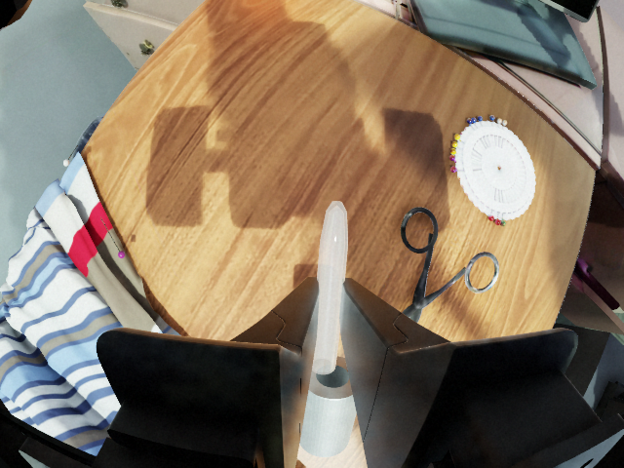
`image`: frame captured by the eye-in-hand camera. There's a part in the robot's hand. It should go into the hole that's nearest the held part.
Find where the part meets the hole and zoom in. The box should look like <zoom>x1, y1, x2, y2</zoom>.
<zoom>250, 270, 380, 400</zoom>
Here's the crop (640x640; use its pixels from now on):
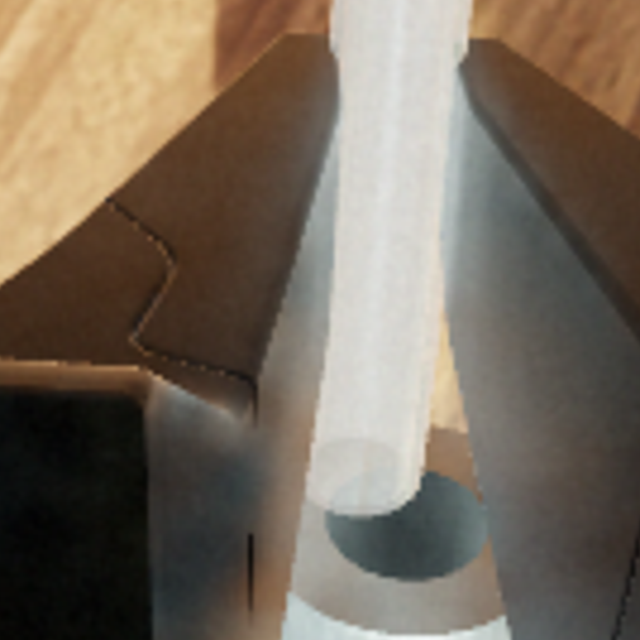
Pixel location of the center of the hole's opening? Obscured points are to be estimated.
(407, 521)
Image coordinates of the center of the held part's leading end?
(357, 471)
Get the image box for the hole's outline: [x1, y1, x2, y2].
[325, 466, 488, 580]
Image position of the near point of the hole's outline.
(401, 580)
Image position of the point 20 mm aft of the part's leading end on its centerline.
(376, 285)
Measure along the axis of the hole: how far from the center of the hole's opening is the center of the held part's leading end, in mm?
2.3 mm
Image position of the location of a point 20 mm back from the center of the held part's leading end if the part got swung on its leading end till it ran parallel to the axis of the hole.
(377, 284)
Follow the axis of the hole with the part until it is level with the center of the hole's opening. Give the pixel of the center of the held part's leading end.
(355, 491)
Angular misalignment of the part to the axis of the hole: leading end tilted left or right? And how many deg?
0°
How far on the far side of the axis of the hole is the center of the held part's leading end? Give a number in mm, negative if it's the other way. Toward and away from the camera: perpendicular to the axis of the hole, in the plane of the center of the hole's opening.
3.0
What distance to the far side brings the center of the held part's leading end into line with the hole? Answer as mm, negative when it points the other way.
-3.0
